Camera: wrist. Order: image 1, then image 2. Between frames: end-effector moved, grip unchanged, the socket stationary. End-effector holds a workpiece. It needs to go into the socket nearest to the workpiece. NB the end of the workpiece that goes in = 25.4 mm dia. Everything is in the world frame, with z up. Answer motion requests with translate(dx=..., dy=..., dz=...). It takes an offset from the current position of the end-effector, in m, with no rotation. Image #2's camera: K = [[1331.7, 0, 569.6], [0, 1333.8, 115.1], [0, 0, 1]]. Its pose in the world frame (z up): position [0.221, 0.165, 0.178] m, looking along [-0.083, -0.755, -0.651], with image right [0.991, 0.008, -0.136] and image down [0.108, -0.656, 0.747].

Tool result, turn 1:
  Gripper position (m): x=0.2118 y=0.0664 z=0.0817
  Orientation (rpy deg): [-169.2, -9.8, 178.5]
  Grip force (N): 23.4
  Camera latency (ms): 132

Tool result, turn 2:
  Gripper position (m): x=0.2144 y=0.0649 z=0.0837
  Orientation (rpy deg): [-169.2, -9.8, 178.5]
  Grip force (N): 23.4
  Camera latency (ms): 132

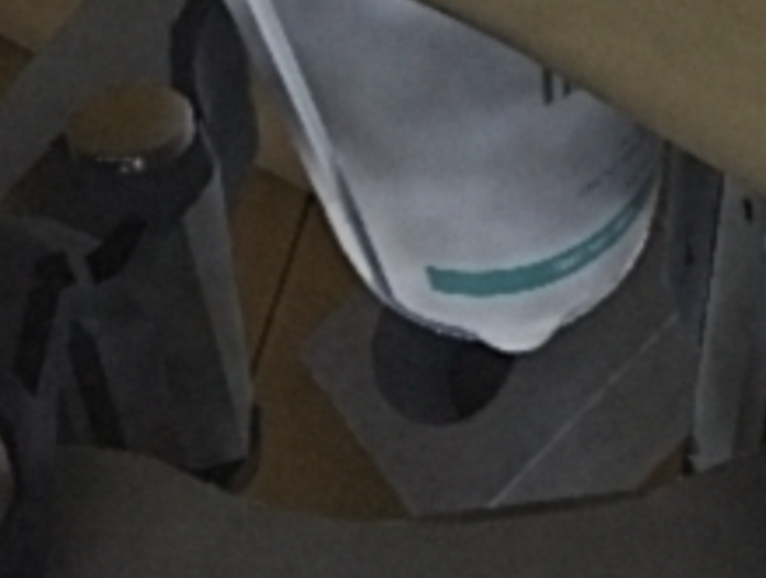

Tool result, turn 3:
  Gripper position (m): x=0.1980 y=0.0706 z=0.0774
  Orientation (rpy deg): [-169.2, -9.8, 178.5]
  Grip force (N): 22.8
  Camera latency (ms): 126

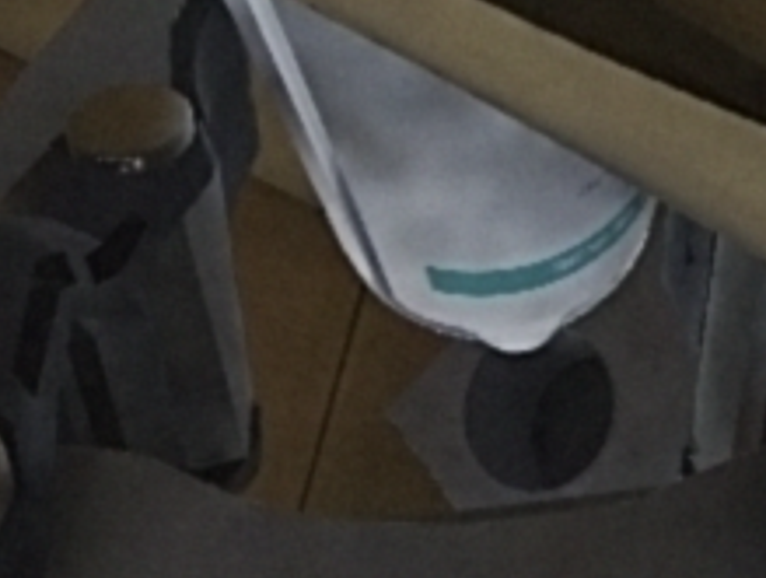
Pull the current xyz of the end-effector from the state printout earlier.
x=0.1980 y=0.0706 z=0.0774
